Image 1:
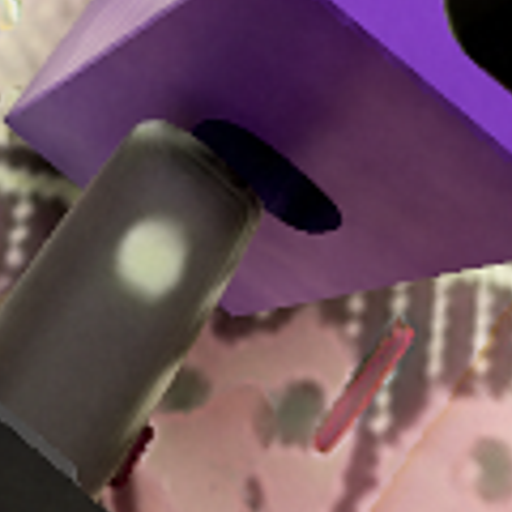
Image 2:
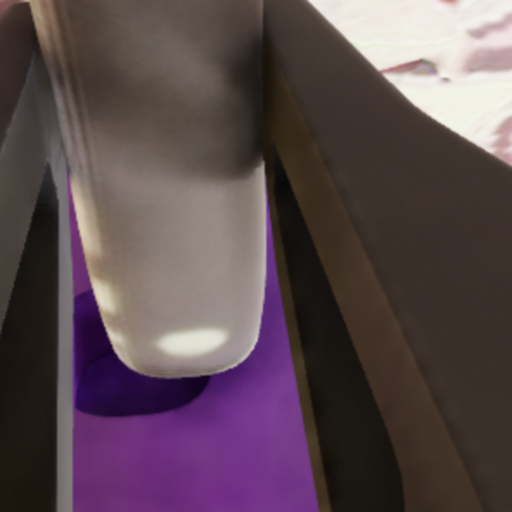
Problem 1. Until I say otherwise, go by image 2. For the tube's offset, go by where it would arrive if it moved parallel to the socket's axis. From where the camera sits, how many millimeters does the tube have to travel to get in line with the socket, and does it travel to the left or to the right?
7 mm, to the left
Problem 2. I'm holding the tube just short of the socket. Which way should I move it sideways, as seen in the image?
Left.
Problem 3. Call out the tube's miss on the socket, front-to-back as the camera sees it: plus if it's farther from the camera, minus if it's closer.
+1 mm
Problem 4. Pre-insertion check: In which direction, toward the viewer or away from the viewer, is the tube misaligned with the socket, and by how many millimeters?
Away from the viewer, 1 mm
